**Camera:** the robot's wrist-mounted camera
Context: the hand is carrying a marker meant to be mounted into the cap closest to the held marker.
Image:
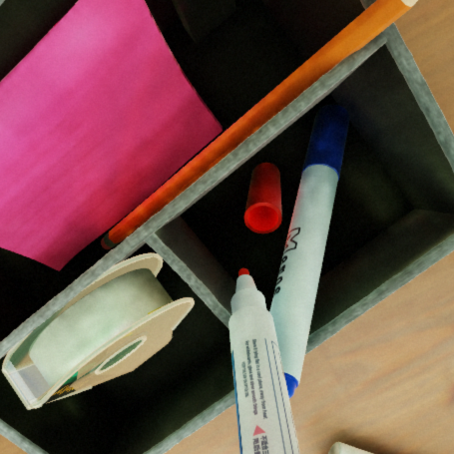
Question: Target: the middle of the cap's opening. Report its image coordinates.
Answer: (263, 218)
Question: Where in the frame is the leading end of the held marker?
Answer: (243, 271)
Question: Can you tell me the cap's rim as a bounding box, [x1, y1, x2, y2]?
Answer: [247, 205, 278, 230]
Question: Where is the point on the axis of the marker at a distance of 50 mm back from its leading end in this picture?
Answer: (257, 366)
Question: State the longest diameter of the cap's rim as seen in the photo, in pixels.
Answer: 30 px
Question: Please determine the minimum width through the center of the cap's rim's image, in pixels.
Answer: 25 px
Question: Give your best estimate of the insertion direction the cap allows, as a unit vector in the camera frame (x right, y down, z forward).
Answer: [0.16, -0.67, 0.72]
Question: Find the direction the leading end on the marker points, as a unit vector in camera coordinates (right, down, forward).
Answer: [0.02, -0.65, 0.76]
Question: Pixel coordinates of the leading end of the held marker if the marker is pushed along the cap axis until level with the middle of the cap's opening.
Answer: (247, 226)
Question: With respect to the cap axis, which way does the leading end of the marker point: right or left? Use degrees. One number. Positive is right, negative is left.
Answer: -8
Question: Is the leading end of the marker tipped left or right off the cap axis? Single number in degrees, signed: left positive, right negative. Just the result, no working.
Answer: 8
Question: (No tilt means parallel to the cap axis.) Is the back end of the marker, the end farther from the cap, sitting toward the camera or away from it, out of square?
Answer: Toward the camera
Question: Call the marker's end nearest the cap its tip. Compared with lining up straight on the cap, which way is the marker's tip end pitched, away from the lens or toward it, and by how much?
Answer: Away from the lens, 2°
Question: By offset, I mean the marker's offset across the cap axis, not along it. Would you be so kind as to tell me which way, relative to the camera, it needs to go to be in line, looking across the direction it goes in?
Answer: Toward the camera
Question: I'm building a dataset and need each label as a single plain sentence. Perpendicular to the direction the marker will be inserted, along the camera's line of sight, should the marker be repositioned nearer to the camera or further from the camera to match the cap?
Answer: It should be repositioned nearer to the camera.
